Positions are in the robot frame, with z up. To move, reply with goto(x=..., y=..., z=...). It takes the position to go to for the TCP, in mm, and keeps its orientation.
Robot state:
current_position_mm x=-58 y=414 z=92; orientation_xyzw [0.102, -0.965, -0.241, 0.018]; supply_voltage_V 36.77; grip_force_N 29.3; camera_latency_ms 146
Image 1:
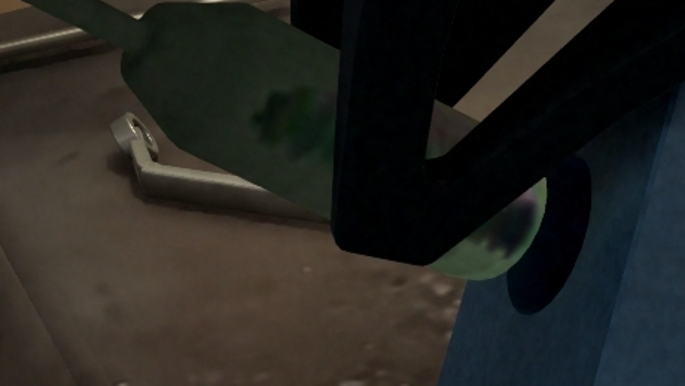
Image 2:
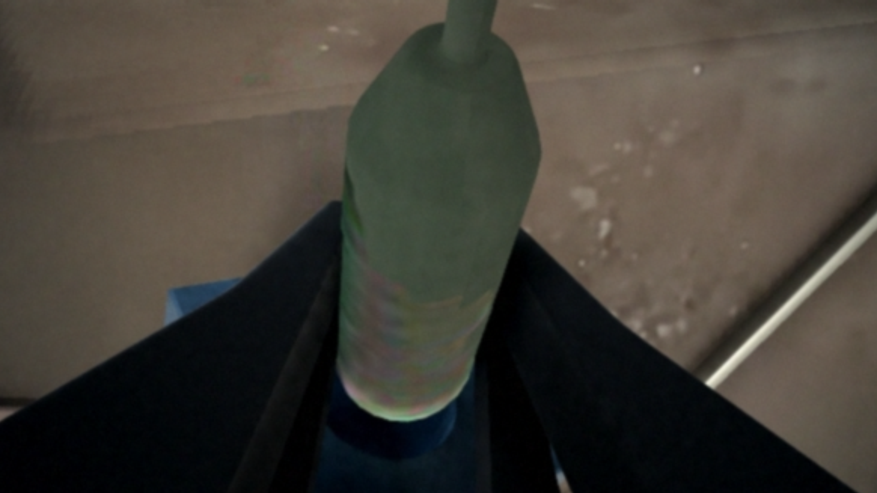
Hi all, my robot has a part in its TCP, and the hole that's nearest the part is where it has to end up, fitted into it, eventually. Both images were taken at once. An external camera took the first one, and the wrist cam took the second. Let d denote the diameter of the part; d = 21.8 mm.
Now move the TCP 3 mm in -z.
goto(x=-58, y=414, z=89)
